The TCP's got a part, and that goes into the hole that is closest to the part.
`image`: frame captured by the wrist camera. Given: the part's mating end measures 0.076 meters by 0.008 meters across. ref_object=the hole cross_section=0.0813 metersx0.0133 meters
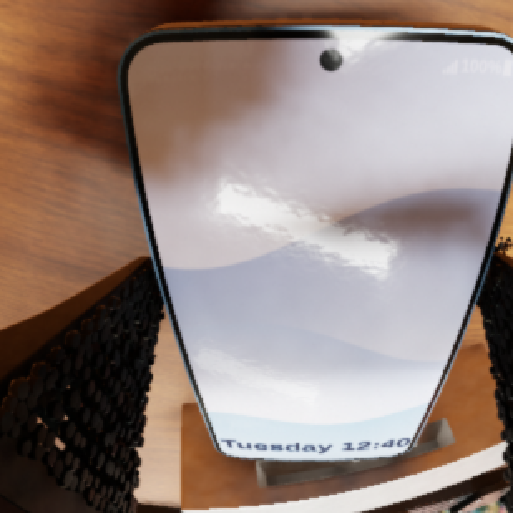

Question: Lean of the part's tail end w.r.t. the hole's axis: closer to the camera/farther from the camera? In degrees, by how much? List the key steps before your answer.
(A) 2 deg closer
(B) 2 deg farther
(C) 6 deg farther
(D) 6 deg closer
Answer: Leading end at (314, 453)
50 mm back along its center line: (317, 394)
If it were straight, that would be at (302, 401)
The difference has a component of 5.4 px farther from the camera
At about 2.67 px/mm, that's 5.4 / 2.67 = 2.0 mm
Its tail end leans asin(2.0 / 50) = 2° that way, so its leading end points closer to the camera
Final answer: B

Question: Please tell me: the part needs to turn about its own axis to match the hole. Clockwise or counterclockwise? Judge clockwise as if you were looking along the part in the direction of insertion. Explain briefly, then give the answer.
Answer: Across its leading end, its midline runs from (230, 449) to (397, 448)
Matched to the hole, that would run from (230, 461) to (394, 437)
So it's rolled about 9° clockwise
Final answer: Counterclockwise

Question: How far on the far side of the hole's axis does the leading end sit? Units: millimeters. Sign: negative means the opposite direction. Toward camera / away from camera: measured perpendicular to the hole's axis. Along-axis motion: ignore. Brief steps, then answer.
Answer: Leading end at (314, 453), hole at (356, 457)
Gap along the axis ≈ 4.4 mm
Pushed straight in, it lands at (314, 456)
Its miss has a component of 5.3 px farther from the camera
Scale that way ≈ 2.1 px/mm
Offset = 5.3 / 2.1 = 2.5 mm
Final answer: +2.5

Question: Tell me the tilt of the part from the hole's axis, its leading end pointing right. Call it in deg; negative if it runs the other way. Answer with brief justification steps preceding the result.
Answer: Leading end at (314, 453)
50 mm back along its center line: (317, 394)
If it were straight, that would be at (302, 401)
The difference has a component of 16.1 px right
At about 3.25 px/mm, that's 16.1 / 3.25 = 5.0 mm
Its tail end leans asin(5.0 / 50) = 6° that way, so its leading end points left
Final answer: -6
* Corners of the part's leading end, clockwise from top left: (231, 441), (395, 440), (398, 456), (229, 457)
